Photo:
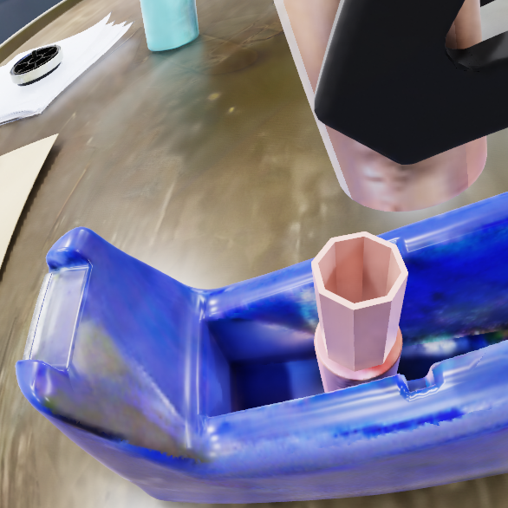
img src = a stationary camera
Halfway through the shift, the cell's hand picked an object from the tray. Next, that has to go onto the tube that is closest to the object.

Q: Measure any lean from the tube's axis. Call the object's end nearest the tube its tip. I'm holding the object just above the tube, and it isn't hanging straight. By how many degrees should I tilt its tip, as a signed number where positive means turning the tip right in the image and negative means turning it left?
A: -16°
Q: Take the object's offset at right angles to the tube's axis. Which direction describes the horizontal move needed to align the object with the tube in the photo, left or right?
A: Left
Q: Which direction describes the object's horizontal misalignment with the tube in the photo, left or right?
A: Right
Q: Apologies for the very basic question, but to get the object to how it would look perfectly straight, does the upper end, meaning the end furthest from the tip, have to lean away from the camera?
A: Yes
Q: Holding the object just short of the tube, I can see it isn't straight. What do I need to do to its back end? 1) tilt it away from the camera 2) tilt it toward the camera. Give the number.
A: 1
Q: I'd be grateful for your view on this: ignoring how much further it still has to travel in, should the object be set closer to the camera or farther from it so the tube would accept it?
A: closer
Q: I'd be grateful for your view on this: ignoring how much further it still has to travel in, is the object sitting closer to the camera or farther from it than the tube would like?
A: farther
